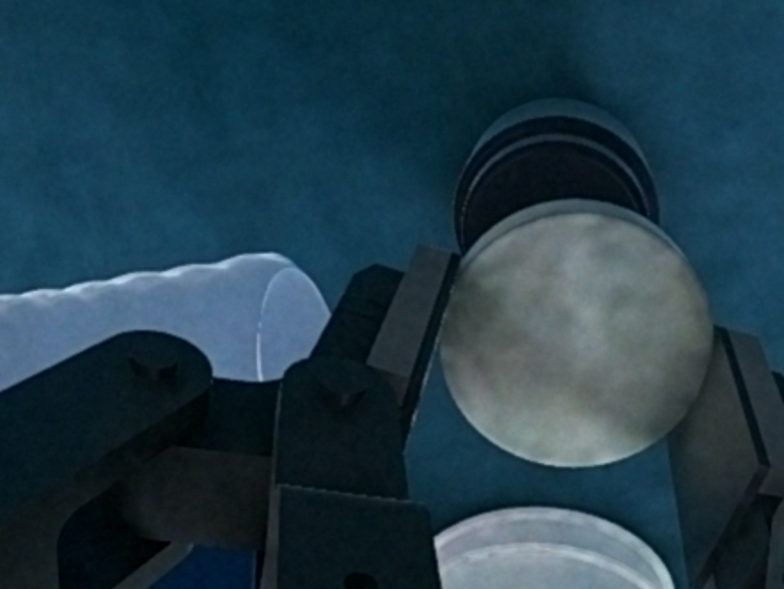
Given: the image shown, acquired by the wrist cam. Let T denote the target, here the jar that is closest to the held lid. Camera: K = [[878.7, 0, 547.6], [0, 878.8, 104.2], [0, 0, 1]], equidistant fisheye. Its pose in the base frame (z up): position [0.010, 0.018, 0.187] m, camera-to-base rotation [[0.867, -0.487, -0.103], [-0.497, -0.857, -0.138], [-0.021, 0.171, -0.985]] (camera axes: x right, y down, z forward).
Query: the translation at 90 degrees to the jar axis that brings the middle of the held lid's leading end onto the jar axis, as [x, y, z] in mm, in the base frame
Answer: [0.0, 6.6, 0.0]
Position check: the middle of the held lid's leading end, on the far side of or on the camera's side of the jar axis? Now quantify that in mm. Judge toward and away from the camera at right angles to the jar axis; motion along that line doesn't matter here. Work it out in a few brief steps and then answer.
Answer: Leading end at [574, 324], jar at [555, 236]
Gap along the axis ≈ 26.0 mm
Pushed straight on, it lands at [573, 266]
Its miss has a component of 29.7 px away from the camera
Scale that way ≈ 5.17 px/mm
Offset = 29.7 / 5.17 = 5.7 mm
Answer: 5.7 mm to the far side
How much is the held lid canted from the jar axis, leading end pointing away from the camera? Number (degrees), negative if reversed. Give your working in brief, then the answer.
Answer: Leading end at [574, 324]
10 mm back along its center line: [577, 347]
If it were straight, that would be at [574, 352]
The difference has a component of 5.3 px towards the camera
At about 6.18 px/mm, that's 5.3 / 6.18 = 0.9 mm
Its back end leans asin(0.9 / 10) = 5° that way, so its leading end points away from the camera
Answer: +5
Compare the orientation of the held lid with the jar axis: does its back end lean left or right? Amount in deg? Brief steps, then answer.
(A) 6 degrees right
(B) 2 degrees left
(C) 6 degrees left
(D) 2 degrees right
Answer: Leading end at [574, 324]
10 mm back along its center line: [577, 347]
If it were straight, that would be at [574, 352]
The difference has a component of 2.7 px right
At about 6.95 px/mm, that's 2.7 / 6.95 = 0.4 mm
Its back end leans asin(0.4 / 10) = 2° that way, so its leading end points left
Answer: D
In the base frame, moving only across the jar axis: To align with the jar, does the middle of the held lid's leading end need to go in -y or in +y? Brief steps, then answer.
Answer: Move right ≈ -3.3 mm, along [0.86, -0.50, 0.00]
Move away from the camera ≈ -5.7 mm, along [-0.50, -0.86, 0.00]
y: -3.3 × -0.5 + -5.7 × -0.86 = 6.6 mm
Answer: +y
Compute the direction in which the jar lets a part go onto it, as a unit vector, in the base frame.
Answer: [0.00, 0.00, -1.00]
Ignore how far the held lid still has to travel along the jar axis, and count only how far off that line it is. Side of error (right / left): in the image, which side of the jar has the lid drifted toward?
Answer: Right
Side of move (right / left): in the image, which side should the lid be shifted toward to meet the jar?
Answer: Left
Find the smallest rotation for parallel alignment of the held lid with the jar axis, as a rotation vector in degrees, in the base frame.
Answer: [3, -4, 0]
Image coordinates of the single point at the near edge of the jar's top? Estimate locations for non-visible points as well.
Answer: [556, 143]
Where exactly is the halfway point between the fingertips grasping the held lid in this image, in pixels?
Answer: [569, 361]
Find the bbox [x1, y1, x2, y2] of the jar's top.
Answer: [461, 143, 650, 322]
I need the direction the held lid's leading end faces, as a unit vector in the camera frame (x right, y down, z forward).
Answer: [-0.02, -0.09, 1.00]
